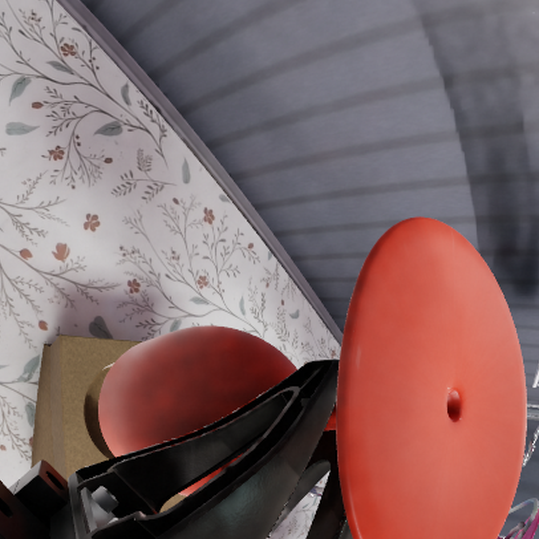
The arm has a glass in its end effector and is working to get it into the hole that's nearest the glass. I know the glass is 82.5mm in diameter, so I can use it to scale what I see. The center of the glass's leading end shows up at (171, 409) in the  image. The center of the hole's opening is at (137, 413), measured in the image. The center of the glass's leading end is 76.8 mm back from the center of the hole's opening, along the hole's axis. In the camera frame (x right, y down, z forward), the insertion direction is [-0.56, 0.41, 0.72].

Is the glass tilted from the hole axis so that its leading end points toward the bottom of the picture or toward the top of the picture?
up
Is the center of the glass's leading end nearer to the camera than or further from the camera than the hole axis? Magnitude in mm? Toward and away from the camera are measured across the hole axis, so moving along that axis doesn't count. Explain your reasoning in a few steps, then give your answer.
Leading end at (171, 409), hole at (137, 413)
Gap along the axis ≈ 76.8 mm
Pushed straight in, it lands at (119, 422)
Its miss has a component of 19.9 px nearer to the camera
Scale that way ≈ 1.22 px/mm
Offset = 19.9 / 1.22 = 16.3 mm
Answer: 16.3 mm nearer
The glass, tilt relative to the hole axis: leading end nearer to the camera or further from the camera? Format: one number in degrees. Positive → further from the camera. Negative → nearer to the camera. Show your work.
Leading end at (171, 409)
50 mm back along its center line: (209, 412)
If it were straight, that would be at (226, 394)
The difference has a component of 19.2 px nearer to the camera
At about 1.78 px/mm, that's 19.2 / 1.78 = 10.8 mm
Its rear end leans asin(10.8 / 50) = 12° that way, so its leading end points further from the camera
Answer: 12
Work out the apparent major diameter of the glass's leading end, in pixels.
144
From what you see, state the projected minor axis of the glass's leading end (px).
138
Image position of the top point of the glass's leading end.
(154, 338)
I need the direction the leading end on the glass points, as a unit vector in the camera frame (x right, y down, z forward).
[-0.41, 0.30, 0.86]
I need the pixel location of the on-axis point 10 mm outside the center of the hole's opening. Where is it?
(143, 411)
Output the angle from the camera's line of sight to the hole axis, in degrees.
26
